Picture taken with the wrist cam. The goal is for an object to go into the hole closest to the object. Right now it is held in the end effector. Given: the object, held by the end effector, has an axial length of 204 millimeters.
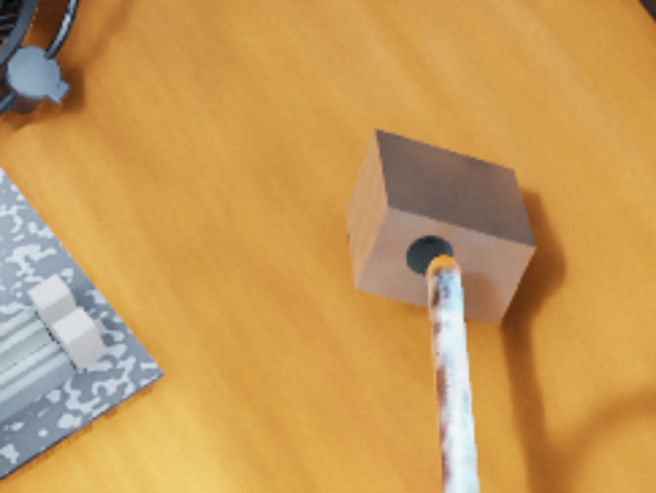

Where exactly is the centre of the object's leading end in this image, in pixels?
[442, 264]

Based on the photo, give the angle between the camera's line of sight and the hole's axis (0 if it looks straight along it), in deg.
33°

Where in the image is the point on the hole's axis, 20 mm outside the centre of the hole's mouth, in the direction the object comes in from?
[440, 308]

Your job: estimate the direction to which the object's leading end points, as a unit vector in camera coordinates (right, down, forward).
[-0.10, -0.85, 0.52]

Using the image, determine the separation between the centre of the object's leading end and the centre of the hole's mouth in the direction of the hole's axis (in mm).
18.6 mm

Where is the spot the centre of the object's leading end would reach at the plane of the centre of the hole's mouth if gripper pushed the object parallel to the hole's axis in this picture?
[432, 216]

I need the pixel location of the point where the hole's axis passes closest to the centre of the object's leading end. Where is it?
[439, 304]

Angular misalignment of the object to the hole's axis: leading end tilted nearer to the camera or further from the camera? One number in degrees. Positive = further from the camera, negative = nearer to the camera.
-13

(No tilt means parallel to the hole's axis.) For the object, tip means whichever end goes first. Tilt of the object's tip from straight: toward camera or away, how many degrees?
Toward, 13°

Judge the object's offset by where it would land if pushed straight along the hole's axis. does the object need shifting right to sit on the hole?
no

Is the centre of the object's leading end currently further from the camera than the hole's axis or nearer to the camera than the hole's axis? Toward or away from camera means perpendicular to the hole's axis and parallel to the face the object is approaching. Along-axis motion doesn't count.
Nearer

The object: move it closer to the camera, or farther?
Farther

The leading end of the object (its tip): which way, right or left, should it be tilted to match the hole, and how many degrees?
Left, 3°

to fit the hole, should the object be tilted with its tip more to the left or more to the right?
left
